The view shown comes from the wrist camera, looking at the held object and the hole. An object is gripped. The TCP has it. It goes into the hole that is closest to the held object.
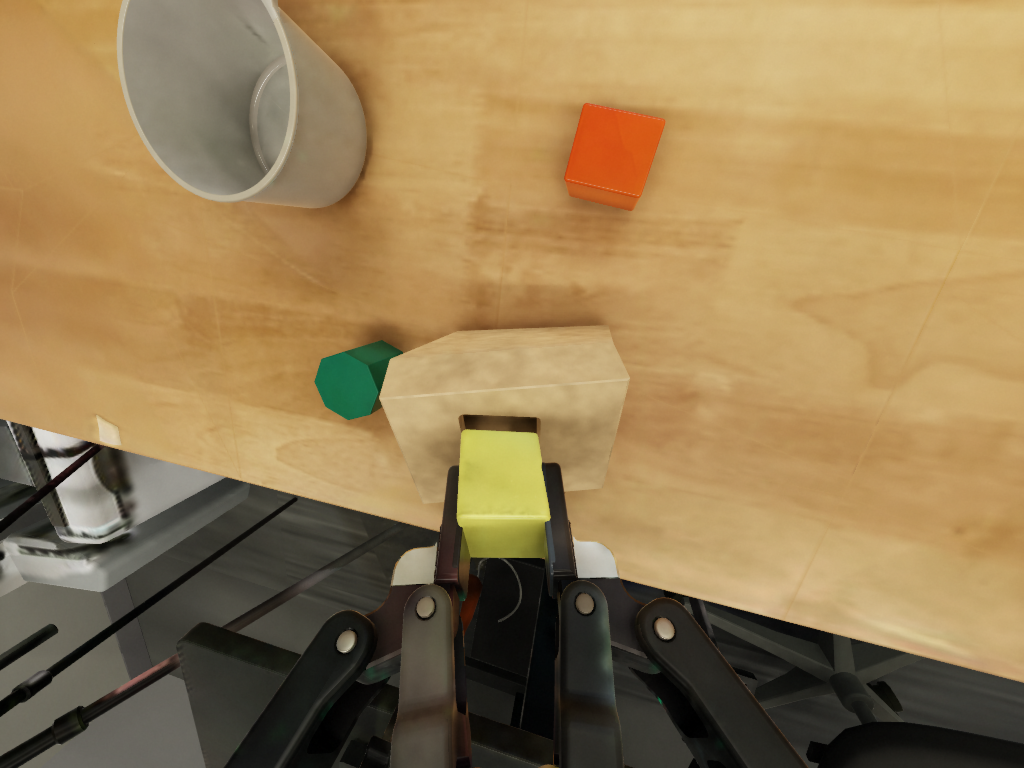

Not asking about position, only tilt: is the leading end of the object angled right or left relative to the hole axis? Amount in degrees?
1° right
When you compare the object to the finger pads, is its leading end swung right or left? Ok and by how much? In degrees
2° left
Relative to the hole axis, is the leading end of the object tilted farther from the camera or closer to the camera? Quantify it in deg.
1° farther
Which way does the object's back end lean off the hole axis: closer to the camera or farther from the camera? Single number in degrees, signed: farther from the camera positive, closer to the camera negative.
-1
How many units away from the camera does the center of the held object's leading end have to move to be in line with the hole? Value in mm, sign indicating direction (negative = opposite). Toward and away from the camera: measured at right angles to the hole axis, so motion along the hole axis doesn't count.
3
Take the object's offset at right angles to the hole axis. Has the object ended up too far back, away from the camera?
No
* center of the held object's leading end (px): (502, 454)
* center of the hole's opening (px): (502, 442)
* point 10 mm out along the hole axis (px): (503, 462)
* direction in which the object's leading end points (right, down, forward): [-0.06, -0.67, 0.74]
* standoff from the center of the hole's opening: 9 mm
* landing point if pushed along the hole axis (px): (501, 436)
